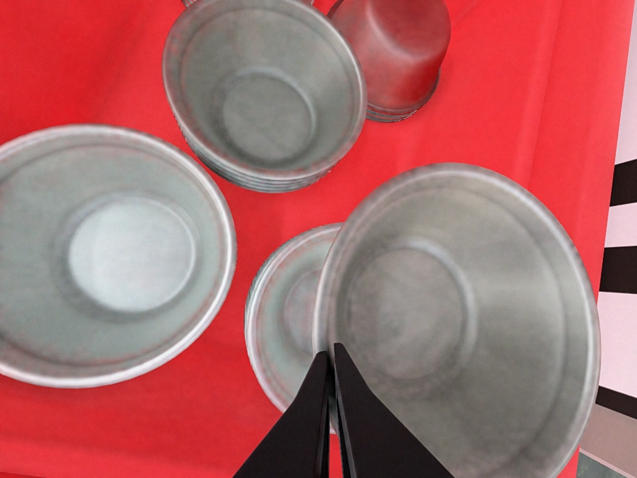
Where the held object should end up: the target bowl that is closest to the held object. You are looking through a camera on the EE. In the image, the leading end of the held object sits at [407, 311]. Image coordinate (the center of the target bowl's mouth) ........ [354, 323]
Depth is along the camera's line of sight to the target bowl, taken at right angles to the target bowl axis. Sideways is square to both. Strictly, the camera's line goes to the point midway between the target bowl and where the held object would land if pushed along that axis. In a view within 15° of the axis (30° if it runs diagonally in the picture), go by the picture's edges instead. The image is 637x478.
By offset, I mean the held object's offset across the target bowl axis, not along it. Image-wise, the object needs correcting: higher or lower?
Lower

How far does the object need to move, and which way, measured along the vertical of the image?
19.4 mm toward the bottom

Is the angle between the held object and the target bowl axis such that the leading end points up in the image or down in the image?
Down

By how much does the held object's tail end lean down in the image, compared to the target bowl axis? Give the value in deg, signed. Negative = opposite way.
-2

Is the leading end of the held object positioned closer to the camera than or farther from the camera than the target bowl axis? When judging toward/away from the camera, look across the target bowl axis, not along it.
Farther

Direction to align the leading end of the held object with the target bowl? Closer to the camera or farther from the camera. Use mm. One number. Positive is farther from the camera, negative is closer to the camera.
-14.7

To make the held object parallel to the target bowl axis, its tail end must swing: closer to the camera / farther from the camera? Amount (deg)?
1° farther

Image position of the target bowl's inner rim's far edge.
[431, 351]

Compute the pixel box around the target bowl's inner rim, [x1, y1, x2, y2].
[257, 229, 435, 424]

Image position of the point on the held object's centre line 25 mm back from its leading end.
[433, 316]

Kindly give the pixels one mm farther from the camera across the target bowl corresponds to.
1.3

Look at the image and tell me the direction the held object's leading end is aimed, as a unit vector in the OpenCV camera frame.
[-0.26, 0.14, 0.96]

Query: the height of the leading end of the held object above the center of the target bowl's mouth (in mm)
36.2

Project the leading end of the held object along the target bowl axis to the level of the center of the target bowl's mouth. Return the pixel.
[379, 304]

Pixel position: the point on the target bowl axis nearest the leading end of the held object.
[377, 335]
